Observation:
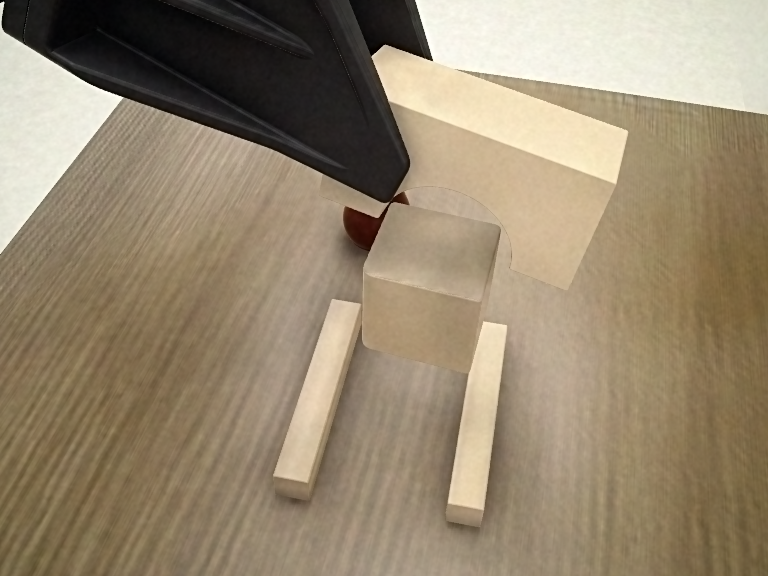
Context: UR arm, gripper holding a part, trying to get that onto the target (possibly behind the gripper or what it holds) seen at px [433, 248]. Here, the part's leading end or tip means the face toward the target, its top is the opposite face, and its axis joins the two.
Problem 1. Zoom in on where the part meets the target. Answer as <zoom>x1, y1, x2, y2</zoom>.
<zoom>200, 0, 640, 440</zoom>
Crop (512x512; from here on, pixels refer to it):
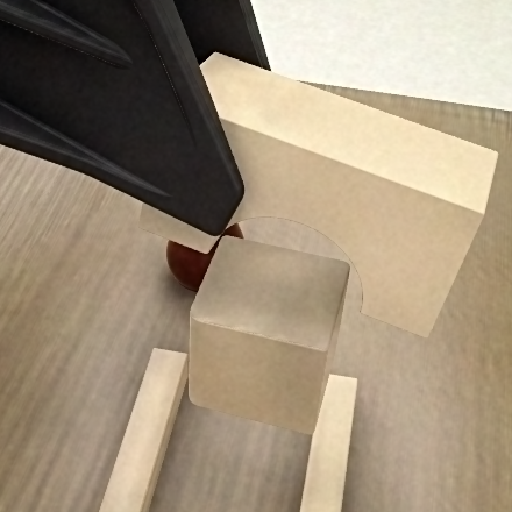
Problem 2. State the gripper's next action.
Tilt the part's top 10° left and 11° to the near side, pivoting on its leading end. Roll it 3° counterclockwise, as seen from its top. Shift the part 4.5 mm left and 1.5 mm to the near side. Then slide it straight on.
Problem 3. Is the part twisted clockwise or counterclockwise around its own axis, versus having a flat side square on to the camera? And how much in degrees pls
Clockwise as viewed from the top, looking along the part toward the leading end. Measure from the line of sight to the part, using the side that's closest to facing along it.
clockwise, 6°
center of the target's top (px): [272, 288]
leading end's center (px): [297, 249]
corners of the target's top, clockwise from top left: [222, 233], [353, 261], [327, 350], [184, 317]
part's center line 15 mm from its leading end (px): [317, 188]
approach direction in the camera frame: [-0.02, 0.68, 0.73]
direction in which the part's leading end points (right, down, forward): [-0.22, 0.77, 0.60]
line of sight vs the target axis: 46°
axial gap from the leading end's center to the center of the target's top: 10.6 mm
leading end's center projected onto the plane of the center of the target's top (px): [293, 286]
